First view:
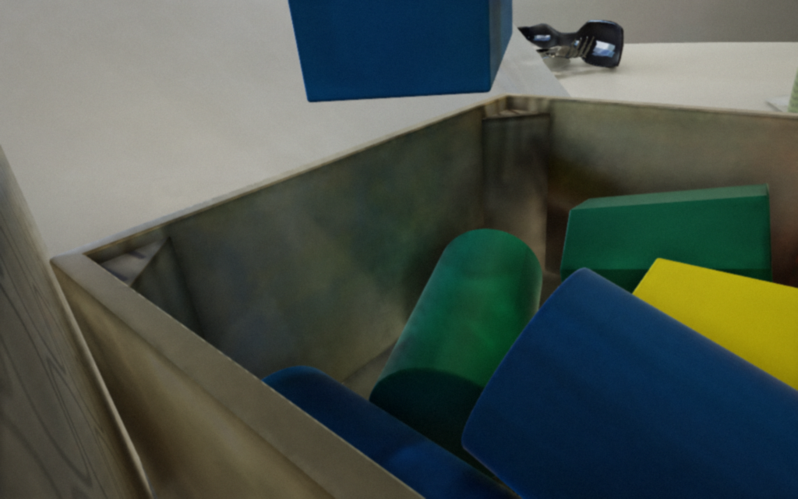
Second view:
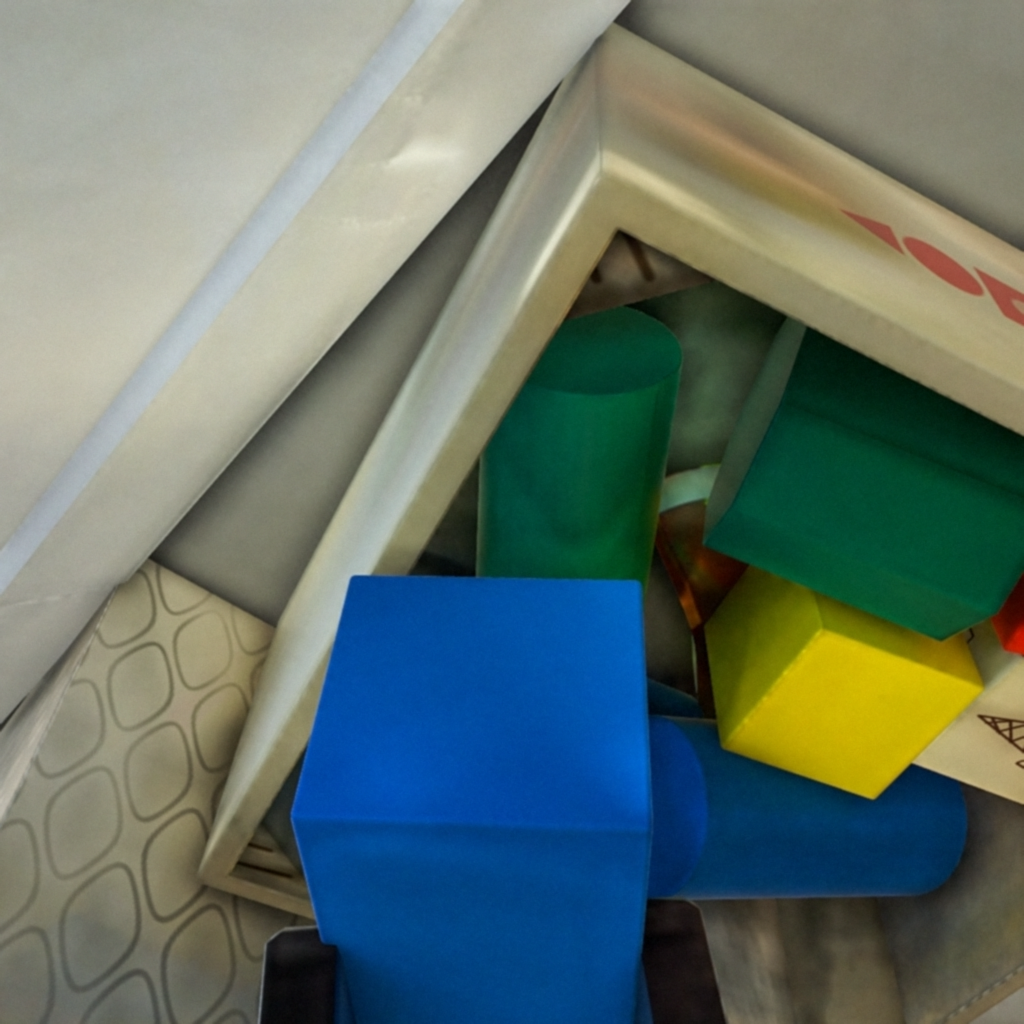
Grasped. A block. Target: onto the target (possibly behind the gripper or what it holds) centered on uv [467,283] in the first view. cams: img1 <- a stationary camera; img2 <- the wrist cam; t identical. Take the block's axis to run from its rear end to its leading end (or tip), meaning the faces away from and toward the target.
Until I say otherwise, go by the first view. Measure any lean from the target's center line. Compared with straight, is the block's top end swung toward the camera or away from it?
The top end is swung toward the camera.
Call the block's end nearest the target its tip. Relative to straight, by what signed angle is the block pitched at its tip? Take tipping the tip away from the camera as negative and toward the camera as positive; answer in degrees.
-2°
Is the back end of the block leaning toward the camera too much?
Yes
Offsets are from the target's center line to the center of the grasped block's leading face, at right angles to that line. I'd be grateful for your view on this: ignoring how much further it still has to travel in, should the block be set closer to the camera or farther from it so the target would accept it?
closer
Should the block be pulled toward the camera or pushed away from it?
pulled
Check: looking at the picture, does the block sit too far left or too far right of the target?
Too far left
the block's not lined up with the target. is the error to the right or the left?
to the left
